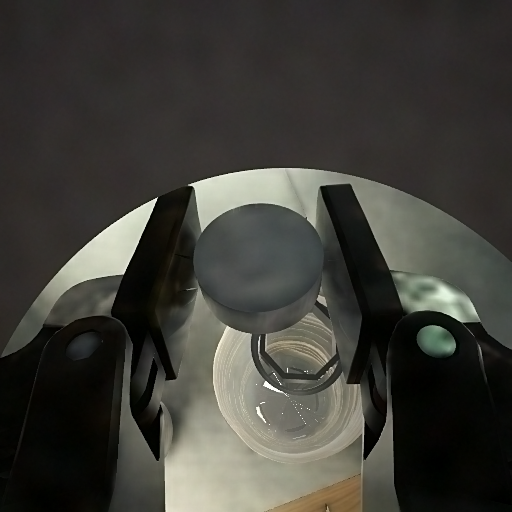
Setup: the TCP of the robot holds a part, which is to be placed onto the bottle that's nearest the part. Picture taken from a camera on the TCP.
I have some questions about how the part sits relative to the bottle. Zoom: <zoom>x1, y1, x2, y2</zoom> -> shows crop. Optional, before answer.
<zoom>170, 180, 400, 410</zoom>
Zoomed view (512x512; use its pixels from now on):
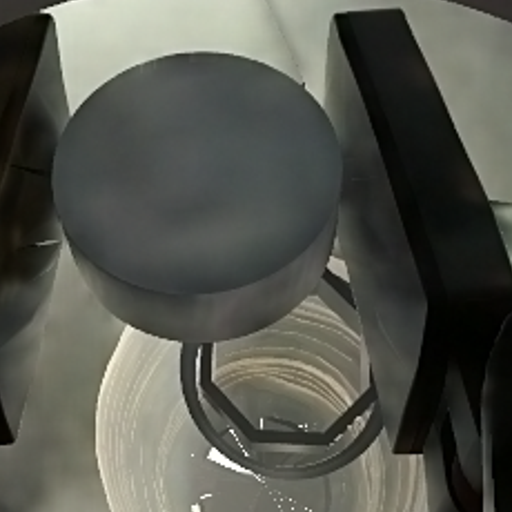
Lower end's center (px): (202, 218)
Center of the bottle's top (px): (289, 350)
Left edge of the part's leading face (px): (71, 218)
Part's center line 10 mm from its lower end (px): (196, 166)
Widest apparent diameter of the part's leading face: 265 px
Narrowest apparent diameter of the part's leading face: 230 px
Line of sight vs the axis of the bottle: 13°
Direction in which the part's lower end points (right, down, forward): [0.07, 0.55, 0.84]
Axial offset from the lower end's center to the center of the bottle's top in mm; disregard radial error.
Can't tell exactly when looking along the axis: probably 11 to 22 mm. A side view would settle it.
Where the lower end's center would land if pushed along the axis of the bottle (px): (208, 268)
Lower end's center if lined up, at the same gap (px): (297, 313)
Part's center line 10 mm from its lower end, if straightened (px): (196, 179)
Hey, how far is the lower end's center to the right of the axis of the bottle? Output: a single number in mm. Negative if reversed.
-9.7
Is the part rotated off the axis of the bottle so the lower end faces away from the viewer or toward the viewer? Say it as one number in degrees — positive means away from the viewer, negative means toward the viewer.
-8
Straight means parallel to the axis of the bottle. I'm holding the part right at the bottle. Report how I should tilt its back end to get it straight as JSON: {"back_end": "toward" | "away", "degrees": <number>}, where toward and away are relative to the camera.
{"back_end": "toward", "degrees": 8}
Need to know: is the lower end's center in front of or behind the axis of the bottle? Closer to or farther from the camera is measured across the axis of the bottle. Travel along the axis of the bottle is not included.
Behind
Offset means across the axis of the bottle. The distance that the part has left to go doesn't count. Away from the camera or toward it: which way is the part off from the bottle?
away
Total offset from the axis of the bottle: 14.0 mm
